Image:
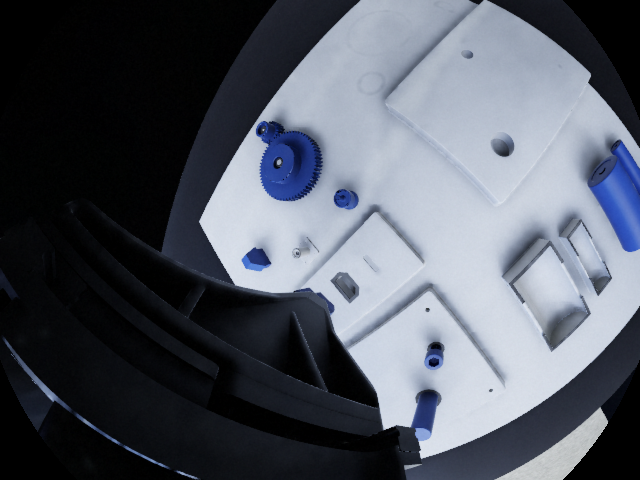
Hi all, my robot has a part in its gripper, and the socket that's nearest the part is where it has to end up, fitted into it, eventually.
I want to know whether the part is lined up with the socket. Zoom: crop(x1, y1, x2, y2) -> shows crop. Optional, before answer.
crop(300, 260, 400, 360)
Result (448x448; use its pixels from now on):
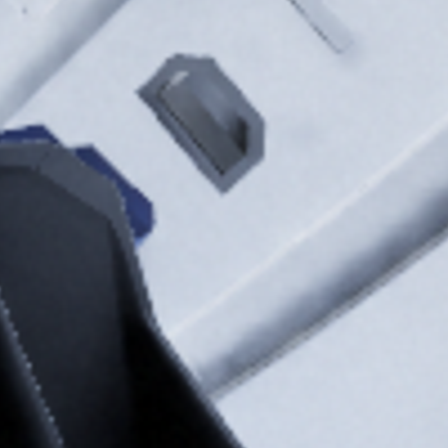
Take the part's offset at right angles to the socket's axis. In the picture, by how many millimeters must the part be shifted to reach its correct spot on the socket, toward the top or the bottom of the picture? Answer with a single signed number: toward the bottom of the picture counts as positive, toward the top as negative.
-2 mm
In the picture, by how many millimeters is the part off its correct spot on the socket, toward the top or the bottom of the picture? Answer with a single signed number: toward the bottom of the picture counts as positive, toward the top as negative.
+2 mm
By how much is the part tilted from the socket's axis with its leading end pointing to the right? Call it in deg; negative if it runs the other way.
-1
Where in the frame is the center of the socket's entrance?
(206, 117)
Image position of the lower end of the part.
(106, 194)
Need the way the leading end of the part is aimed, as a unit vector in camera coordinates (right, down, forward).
[0.47, 0.06, 0.88]
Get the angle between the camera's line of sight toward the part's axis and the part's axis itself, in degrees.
29°
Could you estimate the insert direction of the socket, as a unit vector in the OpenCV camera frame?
[0.49, -0.07, 0.87]
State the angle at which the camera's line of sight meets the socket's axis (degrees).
28°
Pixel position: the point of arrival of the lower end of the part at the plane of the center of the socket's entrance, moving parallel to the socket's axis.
(207, 130)
